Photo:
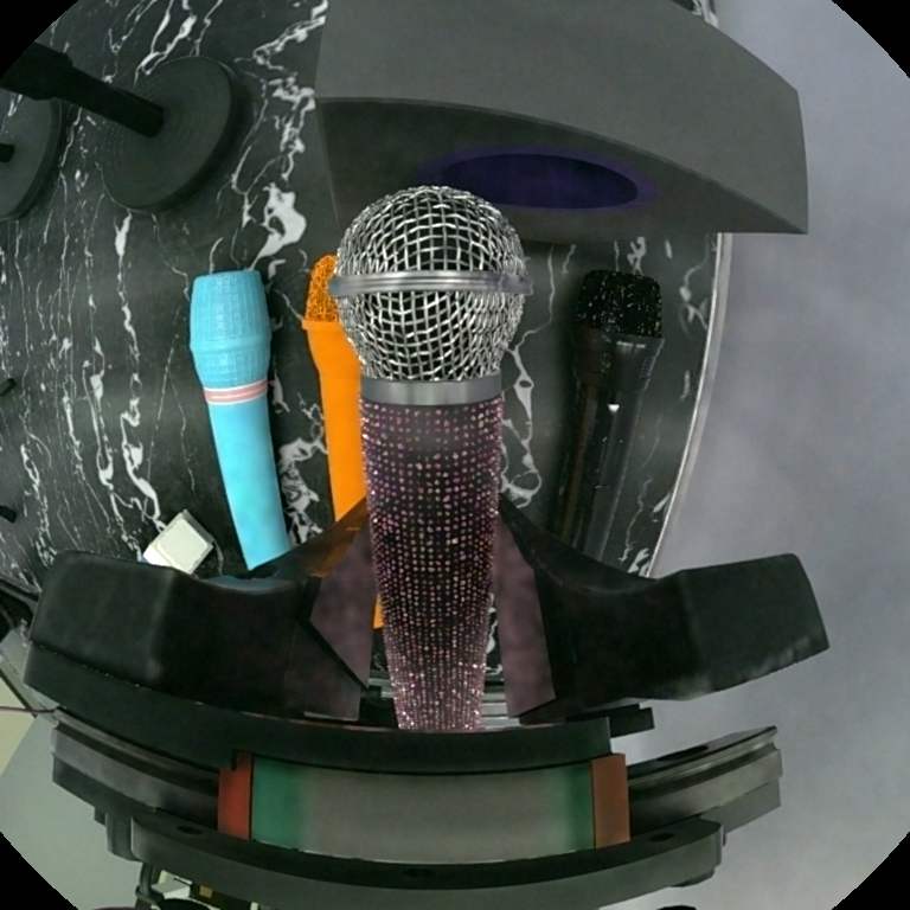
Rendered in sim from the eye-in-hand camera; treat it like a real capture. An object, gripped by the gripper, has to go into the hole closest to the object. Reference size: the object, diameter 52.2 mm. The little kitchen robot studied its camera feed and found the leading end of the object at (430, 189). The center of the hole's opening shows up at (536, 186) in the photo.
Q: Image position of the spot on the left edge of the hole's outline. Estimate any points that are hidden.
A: (435, 182)

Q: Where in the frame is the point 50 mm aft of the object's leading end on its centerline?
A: (430, 376)

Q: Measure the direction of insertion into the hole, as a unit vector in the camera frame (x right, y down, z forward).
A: [0.03, -0.92, -0.39]

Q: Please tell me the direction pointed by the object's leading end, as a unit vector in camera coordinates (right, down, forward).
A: [0.01, -0.93, -0.37]

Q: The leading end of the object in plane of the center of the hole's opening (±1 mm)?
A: no

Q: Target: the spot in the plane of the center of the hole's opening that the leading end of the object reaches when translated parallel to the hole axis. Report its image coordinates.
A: (431, 176)

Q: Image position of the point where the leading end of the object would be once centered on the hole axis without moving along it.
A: (536, 199)

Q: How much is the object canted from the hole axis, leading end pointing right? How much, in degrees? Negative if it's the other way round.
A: -1

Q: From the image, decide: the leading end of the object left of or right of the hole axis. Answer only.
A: left

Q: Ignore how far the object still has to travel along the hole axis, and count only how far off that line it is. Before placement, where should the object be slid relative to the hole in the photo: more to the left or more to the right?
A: It should be slid more to the right.

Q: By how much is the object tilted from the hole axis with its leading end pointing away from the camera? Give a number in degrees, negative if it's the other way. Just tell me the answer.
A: +1

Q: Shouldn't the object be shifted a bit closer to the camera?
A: No

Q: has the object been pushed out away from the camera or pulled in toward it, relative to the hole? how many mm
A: pulled in toward the camera, 6.4 mm
